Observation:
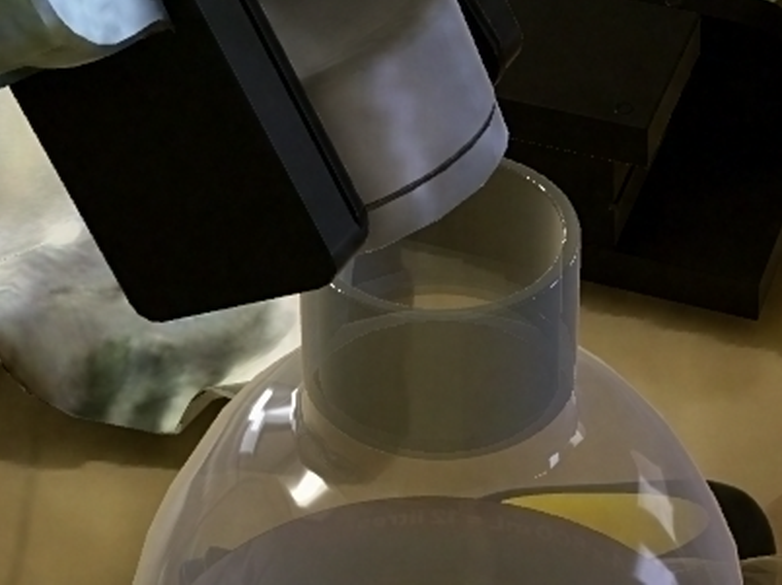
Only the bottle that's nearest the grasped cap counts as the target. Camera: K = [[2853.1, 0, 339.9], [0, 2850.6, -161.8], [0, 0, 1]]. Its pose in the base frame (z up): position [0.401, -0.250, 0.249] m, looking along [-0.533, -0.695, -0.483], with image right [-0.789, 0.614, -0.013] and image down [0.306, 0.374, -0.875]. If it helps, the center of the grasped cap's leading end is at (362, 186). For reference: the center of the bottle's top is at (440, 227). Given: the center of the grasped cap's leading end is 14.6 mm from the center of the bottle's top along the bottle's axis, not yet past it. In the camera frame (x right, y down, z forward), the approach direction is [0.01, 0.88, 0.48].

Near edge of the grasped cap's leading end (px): (350, 260)
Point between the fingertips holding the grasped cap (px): (339, 187)
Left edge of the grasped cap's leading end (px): (213, 234)
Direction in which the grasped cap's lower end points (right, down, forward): [0.34, 0.90, 0.28]
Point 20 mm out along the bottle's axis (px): (441, 42)
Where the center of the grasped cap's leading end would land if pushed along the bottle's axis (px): (363, 324)
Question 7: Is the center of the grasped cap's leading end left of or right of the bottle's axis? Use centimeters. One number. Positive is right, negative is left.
-0.68
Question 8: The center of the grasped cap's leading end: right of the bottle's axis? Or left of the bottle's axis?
Left
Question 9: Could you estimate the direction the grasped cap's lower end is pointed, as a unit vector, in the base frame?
[-0.15, 0.35, -0.93]
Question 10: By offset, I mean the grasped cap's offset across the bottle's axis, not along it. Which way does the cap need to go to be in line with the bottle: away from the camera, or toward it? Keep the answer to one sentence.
It needs to go away from the camera.
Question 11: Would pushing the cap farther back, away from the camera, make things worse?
No
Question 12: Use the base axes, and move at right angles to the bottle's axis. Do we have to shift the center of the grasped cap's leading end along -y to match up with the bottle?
Yes
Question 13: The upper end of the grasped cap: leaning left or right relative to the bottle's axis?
Left
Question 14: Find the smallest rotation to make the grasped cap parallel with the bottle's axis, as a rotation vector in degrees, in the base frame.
[-21, -9, 0]
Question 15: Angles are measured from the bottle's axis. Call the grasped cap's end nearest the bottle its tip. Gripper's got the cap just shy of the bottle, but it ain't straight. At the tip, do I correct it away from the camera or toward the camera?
Away
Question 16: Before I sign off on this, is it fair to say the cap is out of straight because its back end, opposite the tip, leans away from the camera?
Yes
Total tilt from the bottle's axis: 22°
